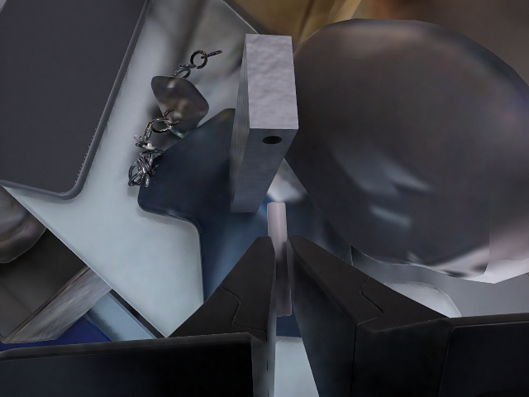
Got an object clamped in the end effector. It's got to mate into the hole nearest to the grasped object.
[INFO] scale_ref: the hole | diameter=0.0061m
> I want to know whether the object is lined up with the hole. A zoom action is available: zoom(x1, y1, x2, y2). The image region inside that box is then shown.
zoom(170, 110, 370, 310)
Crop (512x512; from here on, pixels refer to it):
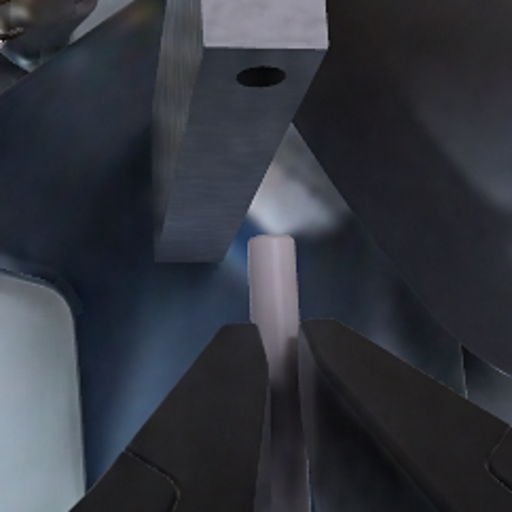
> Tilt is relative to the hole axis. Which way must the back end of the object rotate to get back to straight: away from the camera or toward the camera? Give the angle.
Toward the camera, 4.4°
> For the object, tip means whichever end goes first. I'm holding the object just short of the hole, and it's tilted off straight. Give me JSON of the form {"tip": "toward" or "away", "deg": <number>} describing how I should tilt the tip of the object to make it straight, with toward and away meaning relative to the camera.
{"tip": "away", "deg": 4.4}
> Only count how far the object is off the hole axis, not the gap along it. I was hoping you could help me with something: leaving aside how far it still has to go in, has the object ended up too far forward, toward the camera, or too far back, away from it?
back
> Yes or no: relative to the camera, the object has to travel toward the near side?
Yes
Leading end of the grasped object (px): (270, 237)
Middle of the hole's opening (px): (261, 77)
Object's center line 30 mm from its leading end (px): (285, 499)
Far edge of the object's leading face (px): (270, 242)
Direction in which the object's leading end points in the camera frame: [-0.05, -0.98, 0.20]
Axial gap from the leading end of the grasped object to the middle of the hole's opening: 19.9 mm
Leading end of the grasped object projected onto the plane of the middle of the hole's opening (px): (261, 82)
